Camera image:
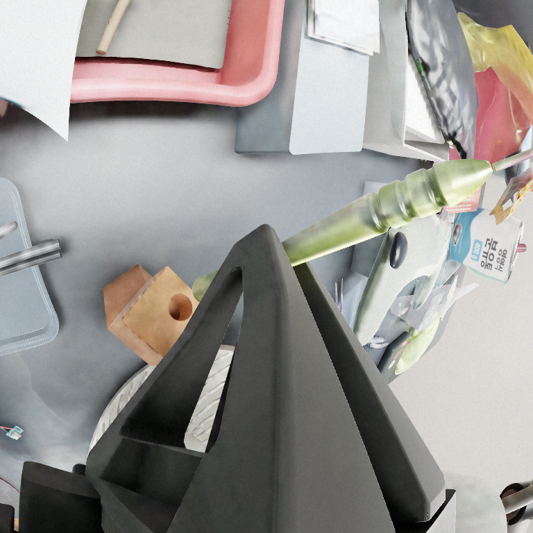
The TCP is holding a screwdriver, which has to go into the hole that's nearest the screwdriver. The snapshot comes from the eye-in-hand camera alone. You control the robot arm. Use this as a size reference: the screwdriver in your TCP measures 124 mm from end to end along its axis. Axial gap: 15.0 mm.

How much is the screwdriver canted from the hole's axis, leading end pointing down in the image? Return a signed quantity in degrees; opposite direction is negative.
0
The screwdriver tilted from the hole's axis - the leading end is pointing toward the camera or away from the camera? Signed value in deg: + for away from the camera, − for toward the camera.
-1
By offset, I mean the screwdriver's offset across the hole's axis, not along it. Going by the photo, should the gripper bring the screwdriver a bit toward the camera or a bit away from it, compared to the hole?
A bit toward the camera, 4.0 mm.
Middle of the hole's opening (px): (180, 307)
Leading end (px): (202, 291)
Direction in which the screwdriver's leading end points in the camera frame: [-0.69, 0.29, 0.66]
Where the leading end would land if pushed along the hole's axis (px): (185, 298)
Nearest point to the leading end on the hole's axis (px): (196, 300)
